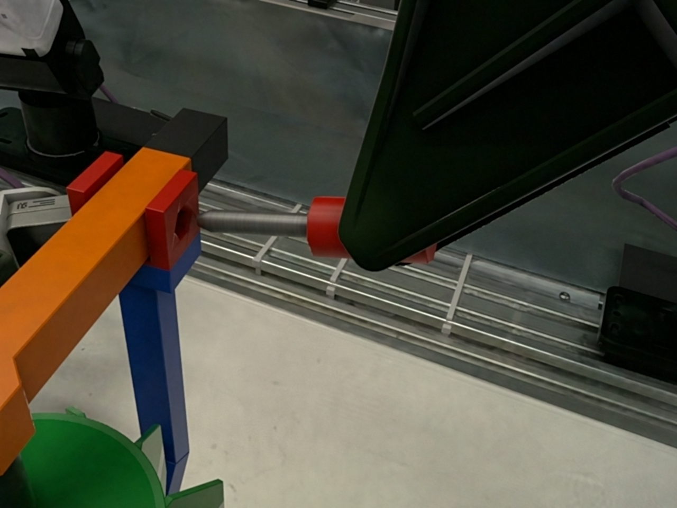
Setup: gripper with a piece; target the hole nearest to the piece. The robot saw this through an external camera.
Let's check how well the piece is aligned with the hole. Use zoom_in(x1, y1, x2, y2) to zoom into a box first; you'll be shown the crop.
zoom_in(150, 150, 300, 300)
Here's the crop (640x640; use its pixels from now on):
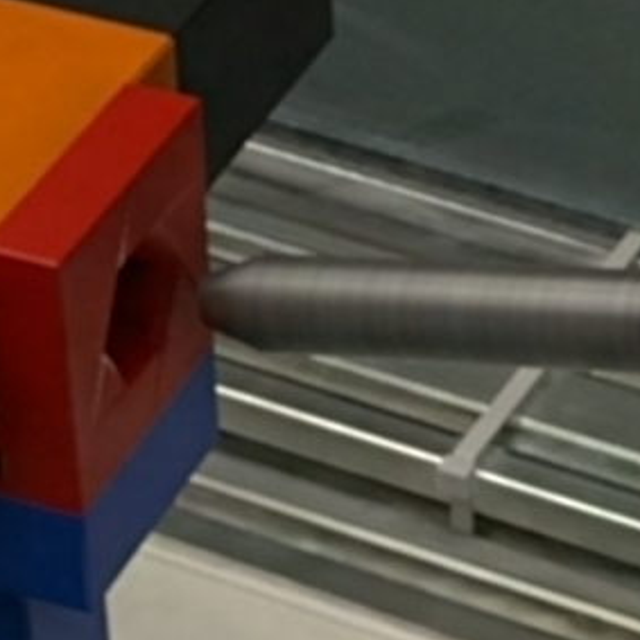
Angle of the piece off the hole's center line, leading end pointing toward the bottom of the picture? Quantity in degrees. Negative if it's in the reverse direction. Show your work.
Leading end at [207, 300]
20 mm back along its center line: [516, 315]
If it were straight, that would be at [523, 380]
The difference has a component of 60.4 px toward the top of the picture
At about 17.25 px/mm, that's 60.4 / 17.25 = 3.5 mm
Its back end leans asin(3.5 / 20) = 10° that way, so its leading end points toward the bottom of the picture
Answer: 10
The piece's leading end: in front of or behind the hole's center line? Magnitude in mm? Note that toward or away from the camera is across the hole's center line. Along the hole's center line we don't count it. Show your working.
Leading end at [207, 300], hole at [142, 306]
Gap along the axis ≈ 1.9 mm
Pushed straight in, it lands at [178, 292]
Its miss has a component of 31.5 px away from the viewer
Scale that way ≈ 6.56 px/mm
Offset = 31.5 / 6.56 = 4.8 mm
Answer: 4.8 mm behind
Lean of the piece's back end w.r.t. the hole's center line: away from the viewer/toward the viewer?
toward
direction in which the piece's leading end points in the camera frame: [-0.95, -0.06, 0.32]
